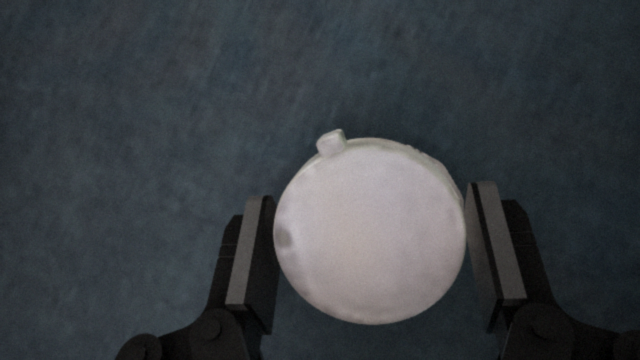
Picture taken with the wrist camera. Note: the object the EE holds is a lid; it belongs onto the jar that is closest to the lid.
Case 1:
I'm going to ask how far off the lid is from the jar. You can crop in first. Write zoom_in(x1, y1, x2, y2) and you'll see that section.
zoom_in(190, 10, 540, 360)
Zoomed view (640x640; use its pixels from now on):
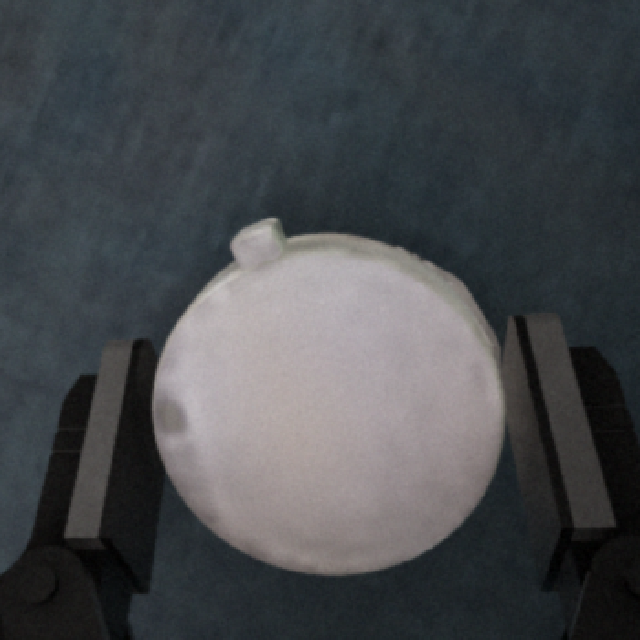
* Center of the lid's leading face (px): (326, 390)
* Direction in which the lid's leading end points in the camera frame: [0.15, -0.27, 0.95]
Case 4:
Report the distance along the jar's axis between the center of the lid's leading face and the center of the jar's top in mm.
Hard to tell when looking along the axis: about 4 to 19 mm. A side view would help.
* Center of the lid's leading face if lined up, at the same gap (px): (360, 395)
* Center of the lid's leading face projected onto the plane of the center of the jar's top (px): (329, 376)
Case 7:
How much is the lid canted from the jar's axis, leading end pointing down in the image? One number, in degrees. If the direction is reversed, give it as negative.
-12
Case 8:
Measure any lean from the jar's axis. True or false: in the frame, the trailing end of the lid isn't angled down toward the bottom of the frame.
False
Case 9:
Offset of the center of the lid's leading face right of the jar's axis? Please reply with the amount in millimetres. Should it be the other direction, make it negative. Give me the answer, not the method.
-5.6
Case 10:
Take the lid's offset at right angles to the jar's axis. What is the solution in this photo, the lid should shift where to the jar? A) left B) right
B
